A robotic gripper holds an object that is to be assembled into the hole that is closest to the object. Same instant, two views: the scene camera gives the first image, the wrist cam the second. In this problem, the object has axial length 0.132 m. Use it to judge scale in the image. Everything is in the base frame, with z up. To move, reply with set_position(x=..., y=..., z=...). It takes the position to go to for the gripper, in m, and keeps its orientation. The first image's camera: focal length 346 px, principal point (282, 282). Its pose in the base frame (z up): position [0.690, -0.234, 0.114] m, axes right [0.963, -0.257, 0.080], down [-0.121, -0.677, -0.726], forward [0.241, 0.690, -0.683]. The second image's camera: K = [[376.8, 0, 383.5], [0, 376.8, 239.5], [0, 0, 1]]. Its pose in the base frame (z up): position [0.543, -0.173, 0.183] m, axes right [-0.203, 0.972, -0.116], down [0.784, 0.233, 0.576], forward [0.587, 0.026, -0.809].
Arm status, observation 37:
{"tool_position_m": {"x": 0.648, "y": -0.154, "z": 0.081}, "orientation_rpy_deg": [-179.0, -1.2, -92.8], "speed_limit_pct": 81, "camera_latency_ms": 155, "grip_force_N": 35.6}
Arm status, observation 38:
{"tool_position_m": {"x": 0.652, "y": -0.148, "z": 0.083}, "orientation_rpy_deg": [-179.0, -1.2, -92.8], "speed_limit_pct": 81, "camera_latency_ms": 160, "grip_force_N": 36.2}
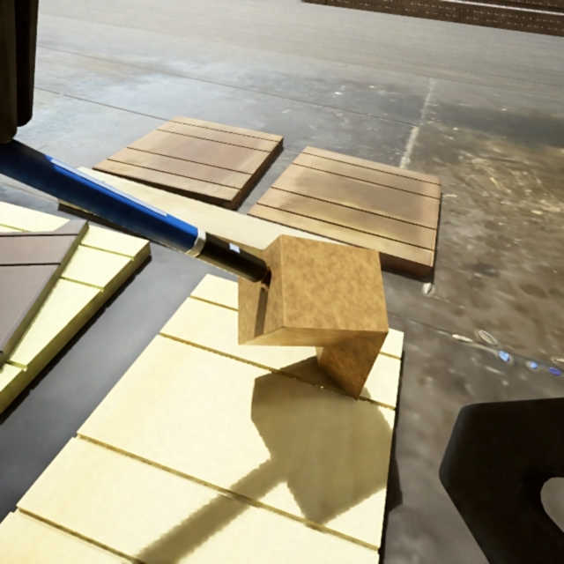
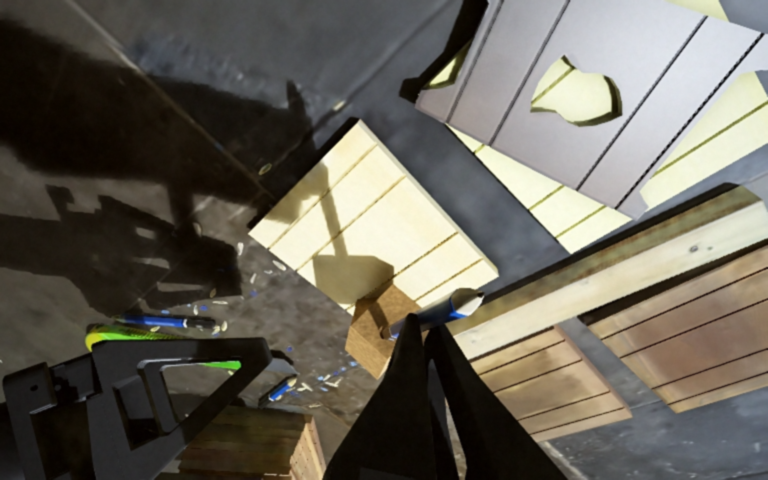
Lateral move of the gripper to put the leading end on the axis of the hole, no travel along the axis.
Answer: set_position(x=0.652, y=-0.149, z=0.082)
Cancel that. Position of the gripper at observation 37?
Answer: {"x": 0.648, "y": -0.154, "z": 0.081}
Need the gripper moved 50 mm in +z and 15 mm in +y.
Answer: set_position(x=0.652, y=-0.133, z=0.133)
